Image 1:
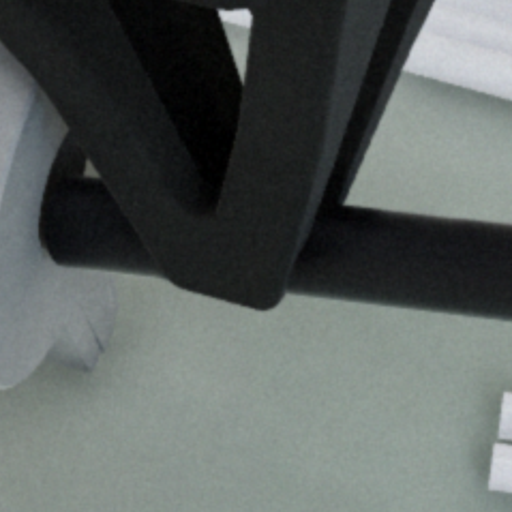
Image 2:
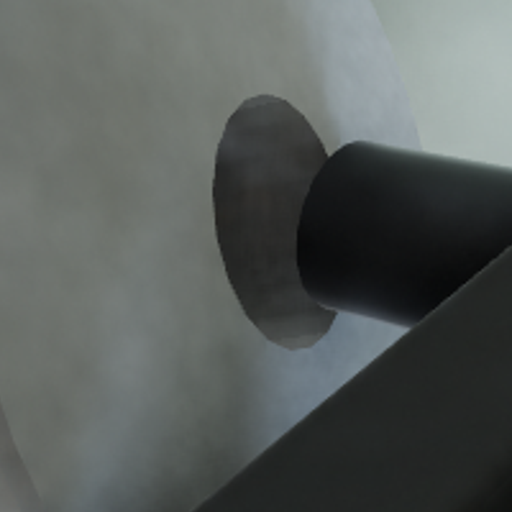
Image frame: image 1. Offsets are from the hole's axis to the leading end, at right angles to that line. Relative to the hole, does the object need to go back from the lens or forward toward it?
Back from the lens, 0.8 mm.
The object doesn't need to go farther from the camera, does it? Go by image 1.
Yes, it does.
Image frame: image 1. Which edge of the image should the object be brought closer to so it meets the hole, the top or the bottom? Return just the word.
top
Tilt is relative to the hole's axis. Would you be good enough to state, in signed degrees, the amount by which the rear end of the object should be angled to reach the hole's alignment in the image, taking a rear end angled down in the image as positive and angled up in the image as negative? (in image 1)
+8°
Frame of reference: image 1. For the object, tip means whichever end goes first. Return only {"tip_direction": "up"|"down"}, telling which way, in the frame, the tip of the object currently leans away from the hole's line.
{"tip_direction": "down"}
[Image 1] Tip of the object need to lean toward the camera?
Yes
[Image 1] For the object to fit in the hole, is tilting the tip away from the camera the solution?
No
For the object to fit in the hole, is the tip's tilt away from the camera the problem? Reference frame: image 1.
Yes
